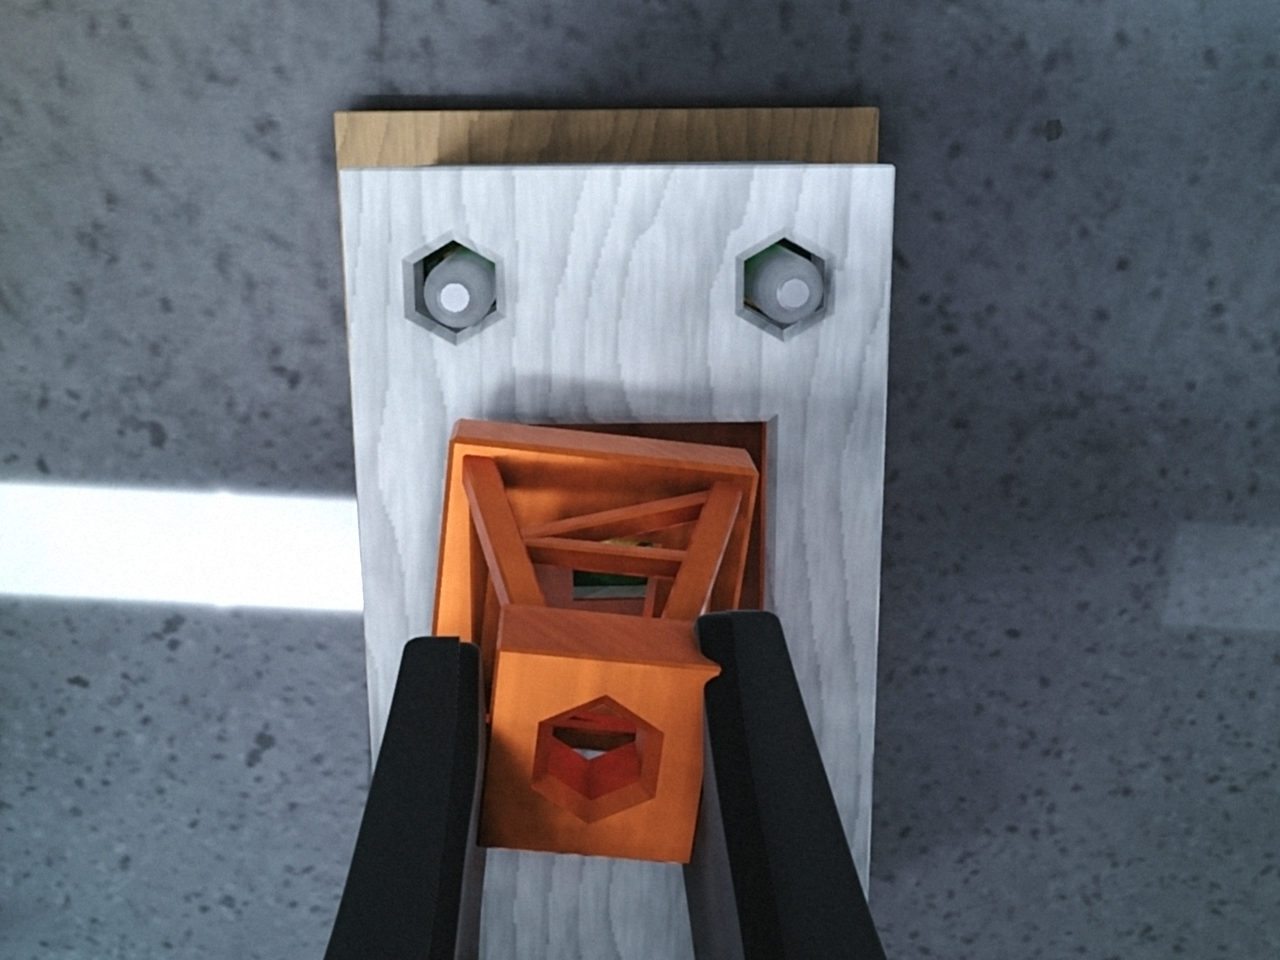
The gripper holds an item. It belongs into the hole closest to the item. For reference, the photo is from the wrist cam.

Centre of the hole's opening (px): (623, 566)
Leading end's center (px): (586, 569)
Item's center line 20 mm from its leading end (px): (591, 647)
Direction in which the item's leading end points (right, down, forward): [-0.06, -0.29, 0.95]
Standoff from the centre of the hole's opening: 4.5 mm
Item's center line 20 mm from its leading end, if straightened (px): (587, 635)
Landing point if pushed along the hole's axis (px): (586, 557)
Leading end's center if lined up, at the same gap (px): (624, 578)
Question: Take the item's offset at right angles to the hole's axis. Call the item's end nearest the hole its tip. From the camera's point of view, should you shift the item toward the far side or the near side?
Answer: The far side
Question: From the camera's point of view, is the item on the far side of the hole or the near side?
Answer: The near side
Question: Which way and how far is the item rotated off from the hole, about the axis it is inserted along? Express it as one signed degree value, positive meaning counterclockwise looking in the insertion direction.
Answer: -7.5°
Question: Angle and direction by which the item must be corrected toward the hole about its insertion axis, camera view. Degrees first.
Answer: 7.5° counterclockwise
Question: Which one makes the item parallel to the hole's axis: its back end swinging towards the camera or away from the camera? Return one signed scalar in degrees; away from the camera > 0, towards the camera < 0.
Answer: -3.5
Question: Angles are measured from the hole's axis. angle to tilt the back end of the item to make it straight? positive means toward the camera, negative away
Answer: +3.5°
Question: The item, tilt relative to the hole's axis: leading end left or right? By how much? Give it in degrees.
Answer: 0.9 deg left
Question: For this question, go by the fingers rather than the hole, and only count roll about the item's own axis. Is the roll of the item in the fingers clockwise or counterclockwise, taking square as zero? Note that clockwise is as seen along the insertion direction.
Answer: Clockwise
